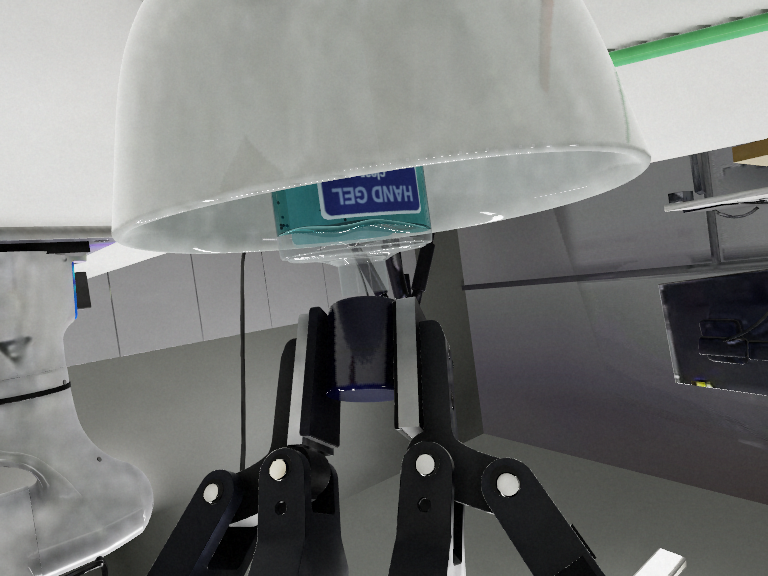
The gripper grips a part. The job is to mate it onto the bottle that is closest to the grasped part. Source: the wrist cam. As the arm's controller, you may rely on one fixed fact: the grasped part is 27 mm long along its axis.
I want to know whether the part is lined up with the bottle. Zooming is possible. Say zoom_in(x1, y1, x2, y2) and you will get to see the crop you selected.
zoom_in(240, 190, 470, 420)
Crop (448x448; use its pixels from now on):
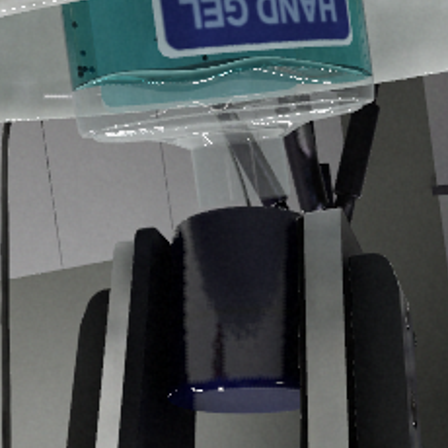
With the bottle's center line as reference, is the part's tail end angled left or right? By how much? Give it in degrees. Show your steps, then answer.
Leading end at x=247, y=233
20 mm back along its center line: x=249, y=357
If it were straight, that would be at x=264, y=356
The difference has a component of 15.1 px left
At about 6.44 px/mm, that's 15.1 / 6.44 = 2.3 mm
Its tail end leans asin(2.3 / 20) = 7° that way, so its leading end points right
=> Left, 7 deg
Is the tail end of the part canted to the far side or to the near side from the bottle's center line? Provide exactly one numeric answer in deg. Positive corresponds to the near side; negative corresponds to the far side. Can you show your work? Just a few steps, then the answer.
If it were straight, the part would be seen about 94° from end-on
It's seen about 70° from end-on
Its tail end leans 94 - 70 = 24° to the near side, so its leading end points to the far side
=> 24
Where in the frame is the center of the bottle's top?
x=235, y=144
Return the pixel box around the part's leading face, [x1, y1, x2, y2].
[172, 204, 322, 257]
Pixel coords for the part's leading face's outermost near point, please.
x=248, y=204
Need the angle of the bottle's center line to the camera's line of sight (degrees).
88 deg
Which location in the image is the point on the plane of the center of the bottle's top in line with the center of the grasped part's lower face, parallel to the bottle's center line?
x=235, y=143
